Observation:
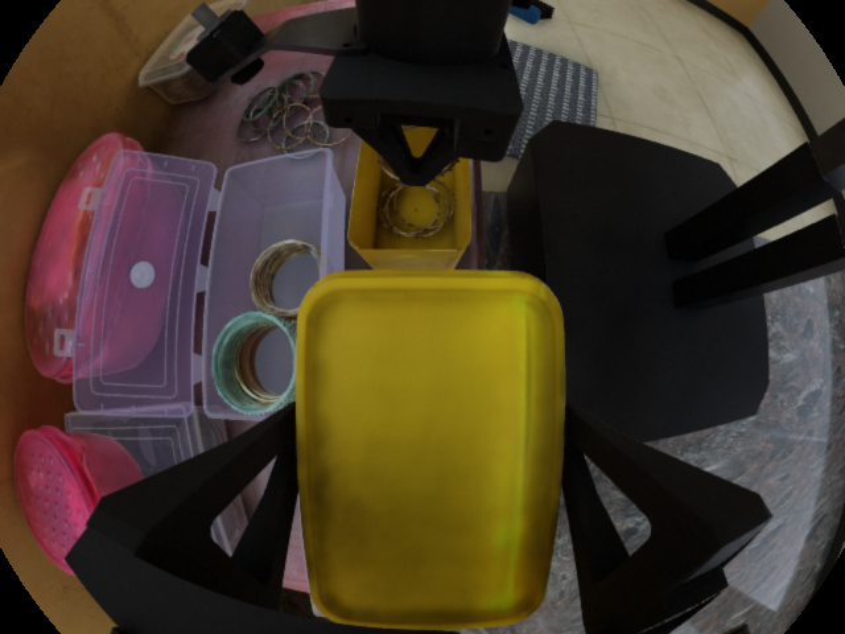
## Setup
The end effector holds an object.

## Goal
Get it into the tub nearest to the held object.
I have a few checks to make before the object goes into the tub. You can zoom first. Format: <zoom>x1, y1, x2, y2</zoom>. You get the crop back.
<zoom>270, 50, 530, 310</zoom>
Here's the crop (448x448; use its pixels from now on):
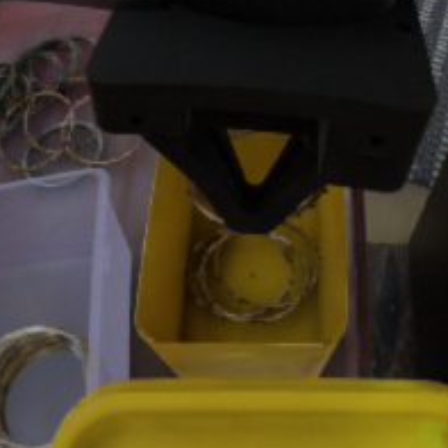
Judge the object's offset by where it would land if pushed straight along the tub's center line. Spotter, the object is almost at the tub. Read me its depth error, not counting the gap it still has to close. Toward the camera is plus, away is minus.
-1.8 mm
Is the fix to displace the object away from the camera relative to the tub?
No
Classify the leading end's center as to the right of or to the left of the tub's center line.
Right
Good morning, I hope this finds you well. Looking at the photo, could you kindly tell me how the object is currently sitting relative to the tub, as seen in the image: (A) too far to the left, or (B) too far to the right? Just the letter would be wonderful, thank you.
B
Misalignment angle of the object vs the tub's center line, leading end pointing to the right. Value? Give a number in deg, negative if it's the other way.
7
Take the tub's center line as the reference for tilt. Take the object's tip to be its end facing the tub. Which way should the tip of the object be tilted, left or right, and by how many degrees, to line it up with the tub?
Left, 7 degrees
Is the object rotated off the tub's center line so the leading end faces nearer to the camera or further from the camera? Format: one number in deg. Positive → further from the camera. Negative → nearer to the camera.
-8
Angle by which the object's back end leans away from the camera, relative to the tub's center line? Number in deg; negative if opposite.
8
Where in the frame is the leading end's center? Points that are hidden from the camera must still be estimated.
(259, 175)
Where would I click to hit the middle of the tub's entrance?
(246, 207)
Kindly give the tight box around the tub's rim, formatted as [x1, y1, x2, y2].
[135, 105, 344, 347]
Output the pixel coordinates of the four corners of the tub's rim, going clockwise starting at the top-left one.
(168, 105), (338, 106), (344, 347), (135, 343)
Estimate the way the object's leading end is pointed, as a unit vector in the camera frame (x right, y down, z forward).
[0.14, 0.27, 0.95]
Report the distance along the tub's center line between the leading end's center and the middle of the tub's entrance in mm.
20.6 mm
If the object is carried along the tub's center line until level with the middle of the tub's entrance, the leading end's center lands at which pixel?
(260, 203)
